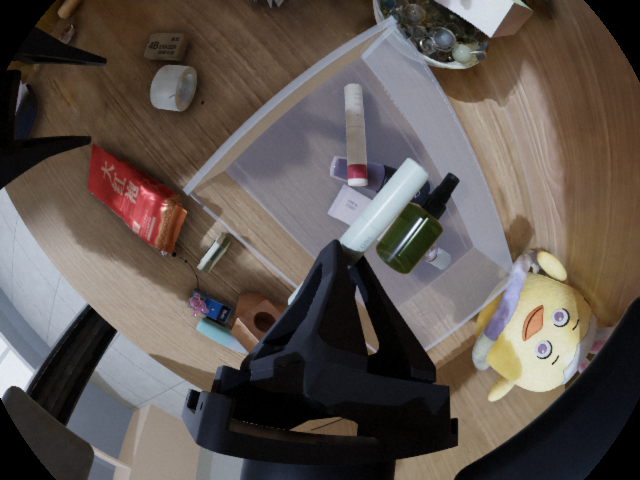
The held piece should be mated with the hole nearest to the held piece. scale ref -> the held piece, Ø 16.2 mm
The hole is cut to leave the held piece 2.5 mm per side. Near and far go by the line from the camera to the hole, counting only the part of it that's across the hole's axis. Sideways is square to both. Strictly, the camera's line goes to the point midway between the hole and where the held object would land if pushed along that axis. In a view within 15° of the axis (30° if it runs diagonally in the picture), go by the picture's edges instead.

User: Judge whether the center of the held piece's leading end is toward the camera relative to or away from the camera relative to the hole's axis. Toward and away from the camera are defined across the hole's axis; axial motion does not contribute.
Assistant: toward

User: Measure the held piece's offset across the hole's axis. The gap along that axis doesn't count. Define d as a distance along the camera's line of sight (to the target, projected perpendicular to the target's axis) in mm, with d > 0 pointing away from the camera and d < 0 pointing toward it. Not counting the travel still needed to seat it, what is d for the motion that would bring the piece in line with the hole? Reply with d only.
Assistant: 17

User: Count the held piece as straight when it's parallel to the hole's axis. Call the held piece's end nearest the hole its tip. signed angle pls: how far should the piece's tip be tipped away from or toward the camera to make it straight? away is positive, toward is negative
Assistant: +7°

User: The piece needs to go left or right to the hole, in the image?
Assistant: Left

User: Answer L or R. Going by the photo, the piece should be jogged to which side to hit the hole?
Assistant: L

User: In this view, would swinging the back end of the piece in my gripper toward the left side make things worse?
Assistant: No
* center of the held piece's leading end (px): (298, 306)
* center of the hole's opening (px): (265, 322)
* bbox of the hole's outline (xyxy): [253, 311, 276, 332]
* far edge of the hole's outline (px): (271, 314)
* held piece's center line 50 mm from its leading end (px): (345, 253)
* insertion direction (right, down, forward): [-0.48, 0.70, 0.52]
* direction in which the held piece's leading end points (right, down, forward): [-0.56, 0.71, 0.42]
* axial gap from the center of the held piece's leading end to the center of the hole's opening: 0.061 m
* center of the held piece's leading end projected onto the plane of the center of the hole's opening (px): (267, 343)
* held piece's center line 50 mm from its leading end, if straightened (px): (338, 254)
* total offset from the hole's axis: 0.021 m
